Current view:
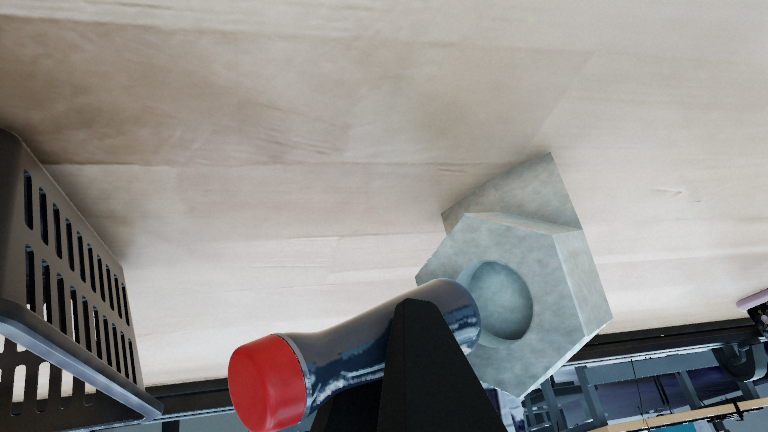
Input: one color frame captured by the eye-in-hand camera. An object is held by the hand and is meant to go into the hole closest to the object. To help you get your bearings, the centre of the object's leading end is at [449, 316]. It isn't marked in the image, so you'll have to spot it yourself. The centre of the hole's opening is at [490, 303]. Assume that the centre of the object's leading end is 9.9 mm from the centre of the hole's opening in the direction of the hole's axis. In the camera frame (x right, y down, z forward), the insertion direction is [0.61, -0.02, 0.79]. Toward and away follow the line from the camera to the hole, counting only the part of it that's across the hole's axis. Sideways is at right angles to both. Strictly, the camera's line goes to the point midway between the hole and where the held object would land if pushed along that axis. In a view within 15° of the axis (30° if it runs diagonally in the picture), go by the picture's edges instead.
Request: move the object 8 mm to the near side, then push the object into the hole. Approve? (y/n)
No. Tilt the object's back end 9.9 degrees to the near side, pivoting on its leading end. Then make that move, and guide it straight in.

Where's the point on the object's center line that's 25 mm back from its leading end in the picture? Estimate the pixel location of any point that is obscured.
[385, 340]

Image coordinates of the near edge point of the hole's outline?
[529, 289]

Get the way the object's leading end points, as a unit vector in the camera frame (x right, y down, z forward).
[0.73, -0.10, 0.68]

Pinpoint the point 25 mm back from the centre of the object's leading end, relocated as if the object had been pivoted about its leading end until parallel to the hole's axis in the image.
[397, 335]

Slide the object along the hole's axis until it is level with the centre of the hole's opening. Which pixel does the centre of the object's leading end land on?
[466, 310]
